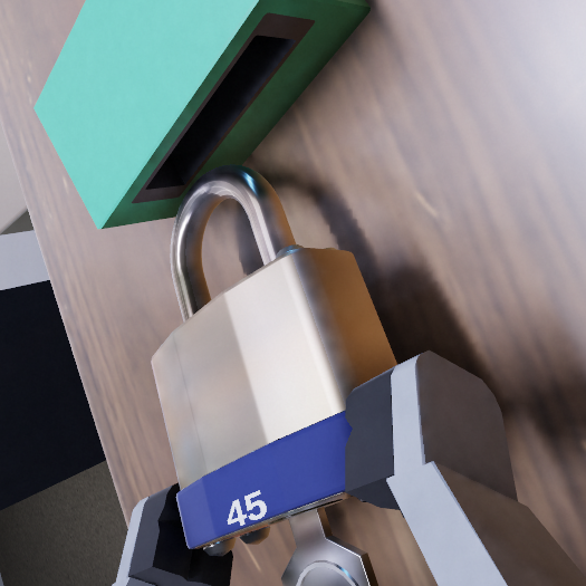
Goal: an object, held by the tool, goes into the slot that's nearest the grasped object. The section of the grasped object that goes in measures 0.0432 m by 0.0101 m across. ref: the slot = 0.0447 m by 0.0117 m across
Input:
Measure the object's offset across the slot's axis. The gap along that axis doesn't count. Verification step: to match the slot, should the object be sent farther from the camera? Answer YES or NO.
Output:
NO
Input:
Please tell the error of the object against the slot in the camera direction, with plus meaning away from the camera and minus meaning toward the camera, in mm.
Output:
+15 mm
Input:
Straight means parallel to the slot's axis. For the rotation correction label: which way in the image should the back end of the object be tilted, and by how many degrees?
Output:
Right, 12°
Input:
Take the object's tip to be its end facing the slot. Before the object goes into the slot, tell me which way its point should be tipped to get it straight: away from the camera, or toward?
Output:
Toward
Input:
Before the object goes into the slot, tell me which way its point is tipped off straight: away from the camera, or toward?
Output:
Away
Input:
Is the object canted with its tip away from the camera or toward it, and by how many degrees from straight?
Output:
Tip away from the camera, 8°
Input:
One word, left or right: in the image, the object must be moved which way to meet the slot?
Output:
right
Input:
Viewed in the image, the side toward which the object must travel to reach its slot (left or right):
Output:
Right
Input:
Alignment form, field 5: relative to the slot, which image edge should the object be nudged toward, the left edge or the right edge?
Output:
Right edge
